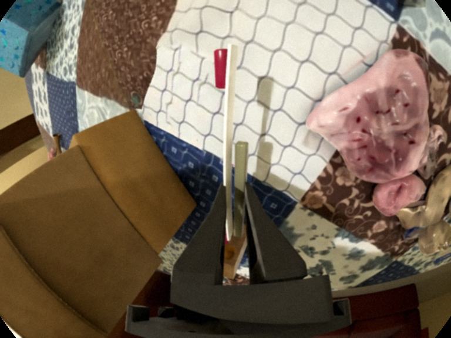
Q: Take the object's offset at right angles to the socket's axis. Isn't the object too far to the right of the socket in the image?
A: No
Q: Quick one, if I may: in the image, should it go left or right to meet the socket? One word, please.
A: right
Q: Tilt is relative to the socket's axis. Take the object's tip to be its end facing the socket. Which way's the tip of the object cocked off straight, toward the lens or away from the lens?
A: Away
